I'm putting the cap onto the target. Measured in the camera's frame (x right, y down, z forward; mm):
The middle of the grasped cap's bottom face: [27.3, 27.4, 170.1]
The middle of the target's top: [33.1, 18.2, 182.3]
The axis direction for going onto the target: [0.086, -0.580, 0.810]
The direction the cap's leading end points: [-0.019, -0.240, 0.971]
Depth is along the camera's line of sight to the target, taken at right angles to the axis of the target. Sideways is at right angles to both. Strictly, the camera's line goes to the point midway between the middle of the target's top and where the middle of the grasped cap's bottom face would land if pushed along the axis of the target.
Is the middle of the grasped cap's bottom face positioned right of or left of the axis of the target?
Left

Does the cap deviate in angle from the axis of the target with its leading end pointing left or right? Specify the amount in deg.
9° left

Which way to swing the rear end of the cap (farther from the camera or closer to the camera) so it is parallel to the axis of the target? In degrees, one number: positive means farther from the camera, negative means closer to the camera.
21
